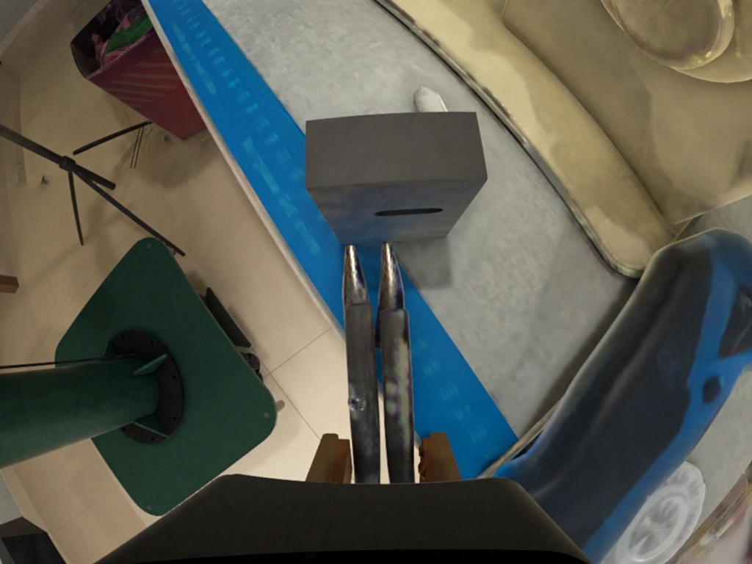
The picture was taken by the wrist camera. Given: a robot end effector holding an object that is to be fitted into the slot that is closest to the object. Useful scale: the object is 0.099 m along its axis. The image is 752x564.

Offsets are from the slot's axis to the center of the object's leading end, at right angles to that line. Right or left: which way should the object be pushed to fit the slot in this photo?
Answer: It should be pushed to the right.
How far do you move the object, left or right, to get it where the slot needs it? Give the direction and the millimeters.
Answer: 11 mm right
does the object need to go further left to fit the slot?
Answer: no
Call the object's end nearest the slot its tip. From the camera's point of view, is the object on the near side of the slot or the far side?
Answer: The far side.
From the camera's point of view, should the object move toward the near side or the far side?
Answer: Toward the near side.
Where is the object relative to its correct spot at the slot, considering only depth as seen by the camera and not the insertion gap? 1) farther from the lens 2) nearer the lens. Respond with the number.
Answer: 1
